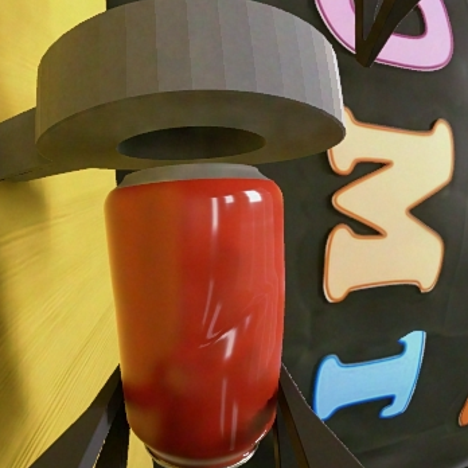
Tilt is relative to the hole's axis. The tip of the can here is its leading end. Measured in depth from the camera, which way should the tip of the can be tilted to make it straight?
Away from the camera
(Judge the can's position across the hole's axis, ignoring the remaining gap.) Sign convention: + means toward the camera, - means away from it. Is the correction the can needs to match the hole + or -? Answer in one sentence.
The correction is -.
